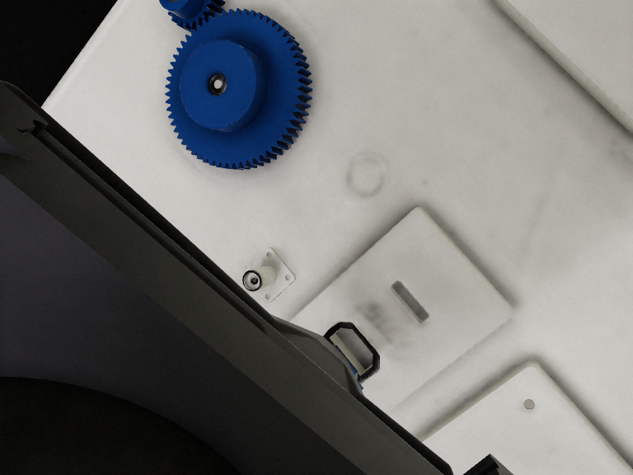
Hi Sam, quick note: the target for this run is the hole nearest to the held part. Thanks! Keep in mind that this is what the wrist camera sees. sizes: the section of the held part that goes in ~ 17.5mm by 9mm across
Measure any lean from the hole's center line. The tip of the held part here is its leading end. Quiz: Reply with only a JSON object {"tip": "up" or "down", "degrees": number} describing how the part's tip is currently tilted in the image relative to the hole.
{"tip": "down", "degrees": 5}
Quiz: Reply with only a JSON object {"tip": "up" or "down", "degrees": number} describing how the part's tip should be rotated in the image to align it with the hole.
{"tip": "up", "degrees": 5}
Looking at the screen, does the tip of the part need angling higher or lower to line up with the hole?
Higher
